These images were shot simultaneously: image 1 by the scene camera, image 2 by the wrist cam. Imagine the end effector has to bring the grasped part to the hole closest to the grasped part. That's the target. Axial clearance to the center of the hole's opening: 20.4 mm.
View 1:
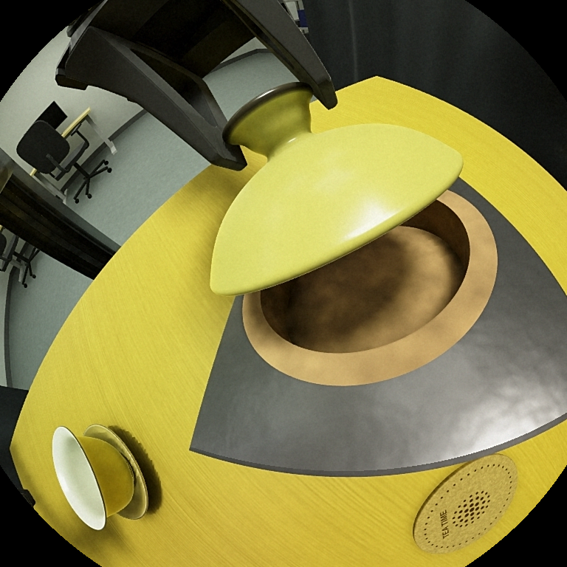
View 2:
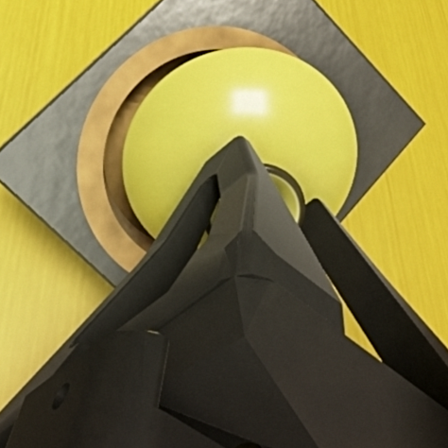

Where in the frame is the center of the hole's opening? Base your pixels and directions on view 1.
(354, 248)
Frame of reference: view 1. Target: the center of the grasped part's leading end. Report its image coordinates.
(328, 209)
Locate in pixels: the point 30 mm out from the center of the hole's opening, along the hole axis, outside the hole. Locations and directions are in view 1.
(316, 171)
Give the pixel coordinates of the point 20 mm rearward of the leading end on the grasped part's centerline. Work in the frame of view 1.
(291, 147)
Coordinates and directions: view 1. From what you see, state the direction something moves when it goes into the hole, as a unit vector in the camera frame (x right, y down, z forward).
[0.51, 0.65, 0.57]
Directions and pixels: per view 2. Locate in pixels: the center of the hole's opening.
(216, 158)
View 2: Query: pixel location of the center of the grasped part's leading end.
(242, 159)
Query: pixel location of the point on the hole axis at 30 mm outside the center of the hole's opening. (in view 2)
(234, 178)
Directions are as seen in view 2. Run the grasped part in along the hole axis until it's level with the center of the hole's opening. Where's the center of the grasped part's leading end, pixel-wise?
(229, 148)
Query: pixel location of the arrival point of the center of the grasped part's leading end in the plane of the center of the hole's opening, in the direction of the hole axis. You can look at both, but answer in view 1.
(353, 260)
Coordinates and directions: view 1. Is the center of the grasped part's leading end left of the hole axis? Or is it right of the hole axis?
left
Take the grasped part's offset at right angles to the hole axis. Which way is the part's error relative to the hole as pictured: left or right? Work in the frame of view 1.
Left
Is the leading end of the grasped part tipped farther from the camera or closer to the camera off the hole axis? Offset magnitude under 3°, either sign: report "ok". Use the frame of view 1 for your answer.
closer
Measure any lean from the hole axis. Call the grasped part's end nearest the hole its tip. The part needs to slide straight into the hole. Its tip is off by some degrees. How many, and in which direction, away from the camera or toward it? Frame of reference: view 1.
15 degrees, toward the camera.
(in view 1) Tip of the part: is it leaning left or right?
Right.
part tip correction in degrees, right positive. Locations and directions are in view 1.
-3
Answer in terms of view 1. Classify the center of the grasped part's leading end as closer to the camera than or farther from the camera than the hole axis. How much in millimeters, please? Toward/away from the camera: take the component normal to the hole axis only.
5.6 mm closer
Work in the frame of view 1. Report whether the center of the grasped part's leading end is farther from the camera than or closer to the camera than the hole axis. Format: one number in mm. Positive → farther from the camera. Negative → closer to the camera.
-5.6
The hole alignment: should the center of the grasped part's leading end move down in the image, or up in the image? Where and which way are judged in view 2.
down
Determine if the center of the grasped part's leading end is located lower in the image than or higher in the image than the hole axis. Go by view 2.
higher
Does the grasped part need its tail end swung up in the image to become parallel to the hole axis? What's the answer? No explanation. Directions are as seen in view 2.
yes
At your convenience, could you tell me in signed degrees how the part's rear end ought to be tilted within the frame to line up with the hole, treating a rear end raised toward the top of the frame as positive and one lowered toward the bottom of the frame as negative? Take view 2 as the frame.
+14°
